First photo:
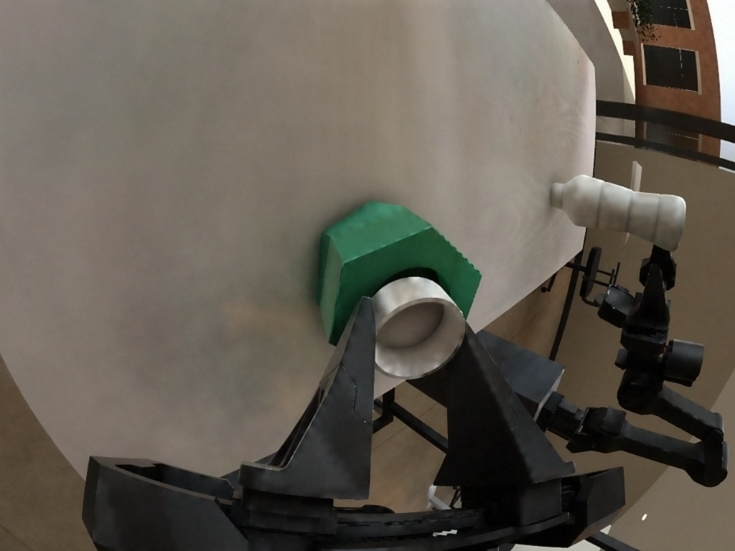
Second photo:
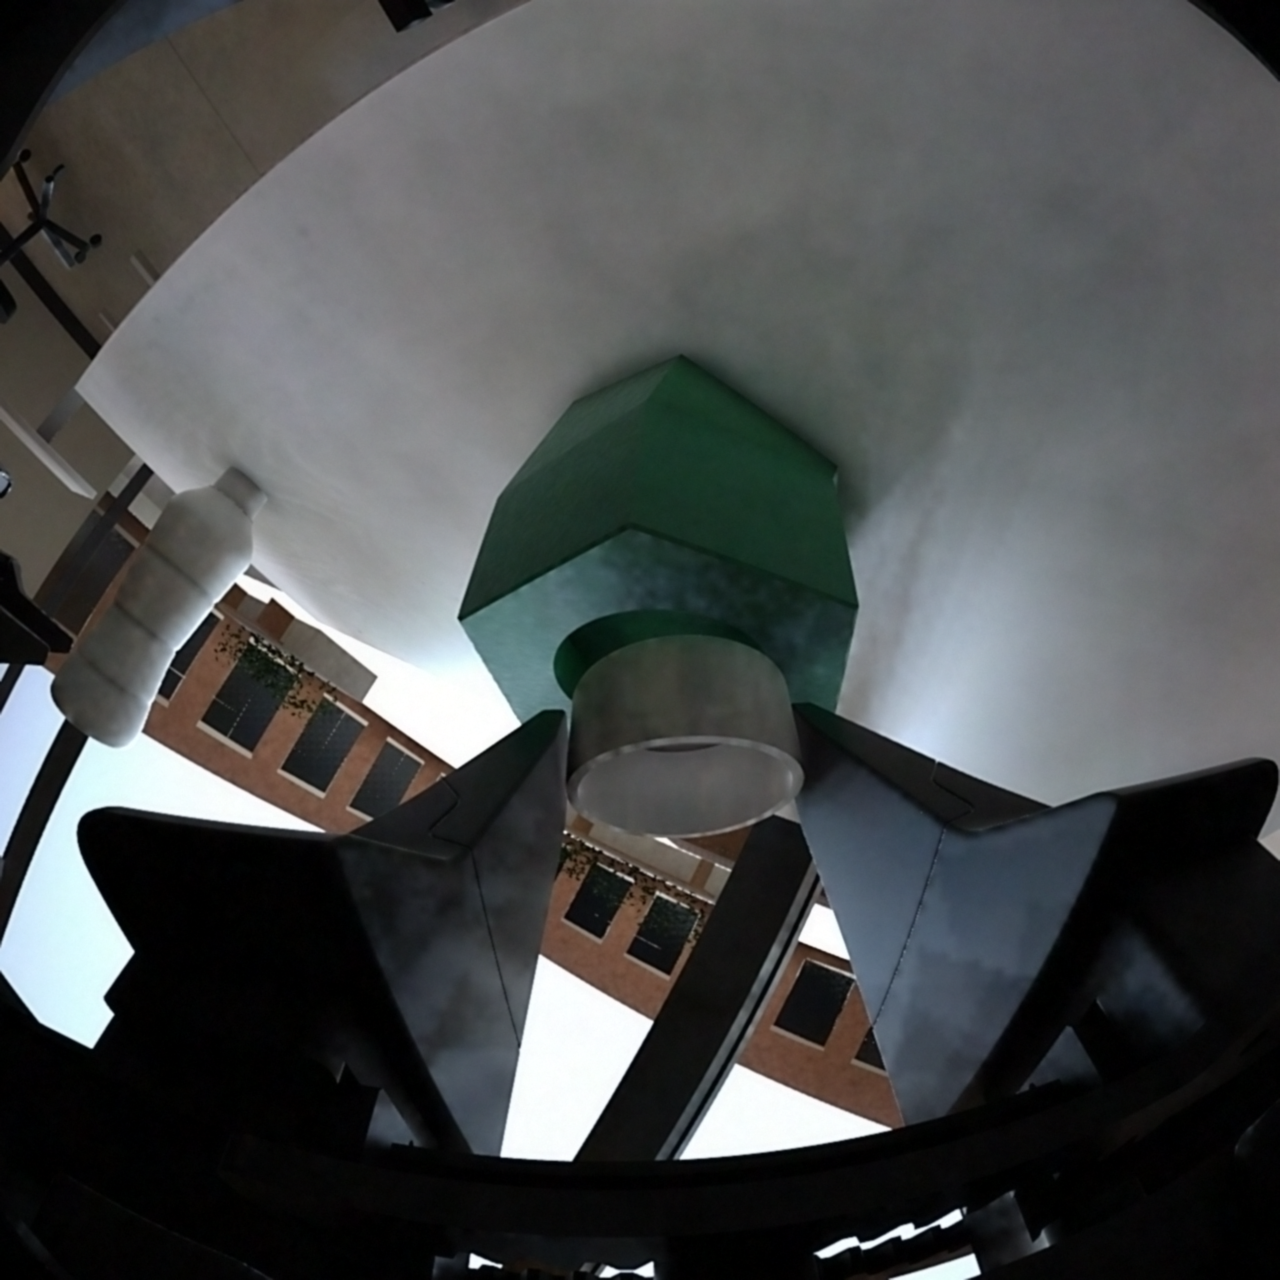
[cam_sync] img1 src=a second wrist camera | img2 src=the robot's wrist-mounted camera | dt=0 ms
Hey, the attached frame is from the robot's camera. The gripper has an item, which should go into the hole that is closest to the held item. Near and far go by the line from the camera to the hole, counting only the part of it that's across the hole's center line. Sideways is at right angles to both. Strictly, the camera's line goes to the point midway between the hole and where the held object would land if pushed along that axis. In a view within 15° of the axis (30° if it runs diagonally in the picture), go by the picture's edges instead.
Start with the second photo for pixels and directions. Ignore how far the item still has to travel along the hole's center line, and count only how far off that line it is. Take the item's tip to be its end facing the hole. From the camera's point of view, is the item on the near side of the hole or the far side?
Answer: The near side.
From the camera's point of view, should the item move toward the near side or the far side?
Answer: Toward the far side.
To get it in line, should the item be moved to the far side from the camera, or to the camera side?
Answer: To the far side from the camera, 1 mm.
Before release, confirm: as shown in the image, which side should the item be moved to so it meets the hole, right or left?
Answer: Left
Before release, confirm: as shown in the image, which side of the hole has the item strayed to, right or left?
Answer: Right
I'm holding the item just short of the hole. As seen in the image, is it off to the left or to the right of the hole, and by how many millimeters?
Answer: To the right, 3 mm
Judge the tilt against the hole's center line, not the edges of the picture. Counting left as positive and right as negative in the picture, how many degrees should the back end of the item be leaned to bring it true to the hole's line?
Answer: 5°
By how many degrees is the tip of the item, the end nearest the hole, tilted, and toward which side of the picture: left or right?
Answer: 5° to the left
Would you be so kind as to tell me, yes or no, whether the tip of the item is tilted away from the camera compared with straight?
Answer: Yes
